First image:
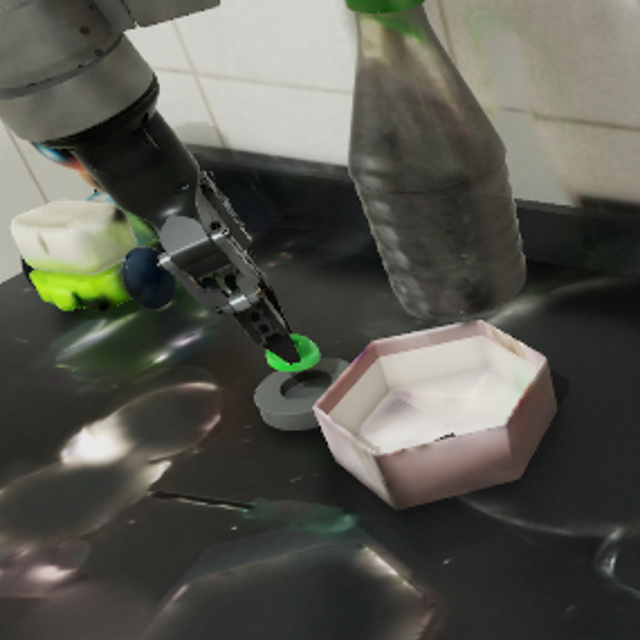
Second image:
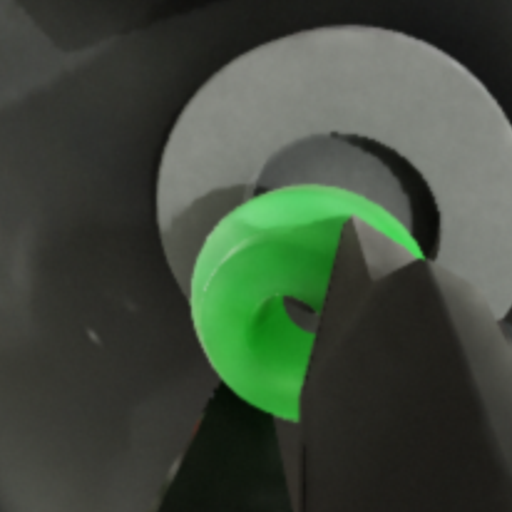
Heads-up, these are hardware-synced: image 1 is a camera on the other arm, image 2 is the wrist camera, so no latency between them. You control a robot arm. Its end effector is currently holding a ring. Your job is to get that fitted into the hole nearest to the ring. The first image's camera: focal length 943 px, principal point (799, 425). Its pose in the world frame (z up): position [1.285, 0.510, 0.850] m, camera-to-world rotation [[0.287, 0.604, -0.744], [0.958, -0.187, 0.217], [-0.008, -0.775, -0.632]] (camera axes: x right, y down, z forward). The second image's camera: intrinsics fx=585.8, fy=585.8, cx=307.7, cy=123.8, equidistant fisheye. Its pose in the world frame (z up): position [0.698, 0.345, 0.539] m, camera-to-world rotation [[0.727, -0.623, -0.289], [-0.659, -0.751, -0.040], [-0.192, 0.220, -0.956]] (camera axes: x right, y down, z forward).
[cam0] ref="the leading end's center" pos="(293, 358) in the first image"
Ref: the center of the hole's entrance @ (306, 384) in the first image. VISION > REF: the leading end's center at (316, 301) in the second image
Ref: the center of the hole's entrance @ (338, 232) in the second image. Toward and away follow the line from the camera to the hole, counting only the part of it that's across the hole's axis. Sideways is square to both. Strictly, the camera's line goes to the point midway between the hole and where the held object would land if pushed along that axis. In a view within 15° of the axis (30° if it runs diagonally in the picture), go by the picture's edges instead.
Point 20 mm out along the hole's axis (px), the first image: (296, 361)
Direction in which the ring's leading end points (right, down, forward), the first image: [-0.19, 0.78, 0.59]
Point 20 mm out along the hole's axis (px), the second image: (317, 287)
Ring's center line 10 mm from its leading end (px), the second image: (292, 328)
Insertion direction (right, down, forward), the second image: [0.19, -0.22, 0.96]
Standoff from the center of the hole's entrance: 22.7 mm
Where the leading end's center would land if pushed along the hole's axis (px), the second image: (340, 236)
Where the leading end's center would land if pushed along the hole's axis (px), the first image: (304, 384)

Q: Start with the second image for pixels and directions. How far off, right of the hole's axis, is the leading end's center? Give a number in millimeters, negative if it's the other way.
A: 0.6

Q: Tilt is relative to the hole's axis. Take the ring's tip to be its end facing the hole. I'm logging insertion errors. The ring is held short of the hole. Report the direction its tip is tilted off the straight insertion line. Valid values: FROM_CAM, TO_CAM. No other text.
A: FROM_CAM

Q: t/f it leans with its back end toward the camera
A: true

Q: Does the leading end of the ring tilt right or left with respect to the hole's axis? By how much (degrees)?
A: 9 degrees right

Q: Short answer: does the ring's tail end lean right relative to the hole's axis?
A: No
